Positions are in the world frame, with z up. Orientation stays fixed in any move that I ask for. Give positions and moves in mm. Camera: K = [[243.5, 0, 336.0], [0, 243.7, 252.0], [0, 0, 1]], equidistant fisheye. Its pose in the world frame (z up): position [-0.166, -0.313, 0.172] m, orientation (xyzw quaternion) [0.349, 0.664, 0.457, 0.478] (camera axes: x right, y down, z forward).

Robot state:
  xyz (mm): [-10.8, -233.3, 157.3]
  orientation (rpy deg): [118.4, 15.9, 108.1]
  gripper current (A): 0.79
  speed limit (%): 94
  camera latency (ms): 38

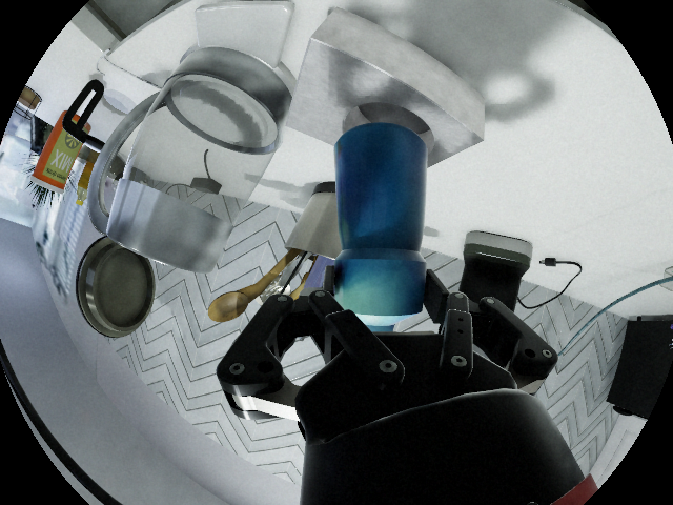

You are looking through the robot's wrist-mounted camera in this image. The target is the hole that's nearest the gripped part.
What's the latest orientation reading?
[118.4, 15.9, 108.1]
